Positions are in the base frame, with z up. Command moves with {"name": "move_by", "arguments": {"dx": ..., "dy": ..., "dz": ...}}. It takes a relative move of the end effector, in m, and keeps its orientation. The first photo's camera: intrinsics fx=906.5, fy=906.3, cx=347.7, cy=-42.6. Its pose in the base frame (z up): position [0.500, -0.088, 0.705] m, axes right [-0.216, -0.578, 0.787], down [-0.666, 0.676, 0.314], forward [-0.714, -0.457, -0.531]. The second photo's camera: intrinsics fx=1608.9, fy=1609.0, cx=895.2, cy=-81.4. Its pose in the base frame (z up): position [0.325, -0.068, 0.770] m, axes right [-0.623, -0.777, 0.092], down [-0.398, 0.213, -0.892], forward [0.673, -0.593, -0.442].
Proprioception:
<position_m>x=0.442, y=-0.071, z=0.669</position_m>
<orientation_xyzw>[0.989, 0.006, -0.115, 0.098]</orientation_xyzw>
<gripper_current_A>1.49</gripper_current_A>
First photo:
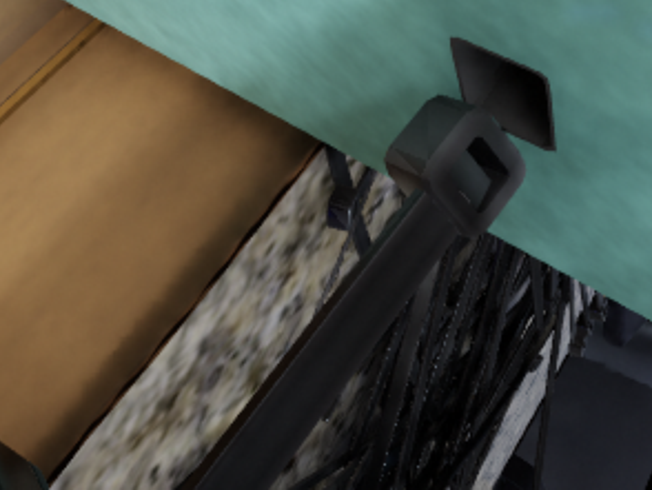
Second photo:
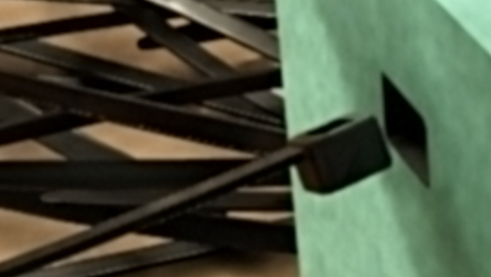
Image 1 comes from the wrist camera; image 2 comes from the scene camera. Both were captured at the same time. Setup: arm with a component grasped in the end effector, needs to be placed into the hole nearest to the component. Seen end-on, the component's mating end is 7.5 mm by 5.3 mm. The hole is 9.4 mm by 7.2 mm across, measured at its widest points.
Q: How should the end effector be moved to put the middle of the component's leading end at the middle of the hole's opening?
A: {"name": "move_by", "arguments": {"dx": 0.000, "dy": -0.003, "dz": 0.000}}
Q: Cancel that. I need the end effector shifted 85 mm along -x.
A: {"name": "move_by", "arguments": {"dx": -0.085, "dy": 0.000, "dz": 0.000}}
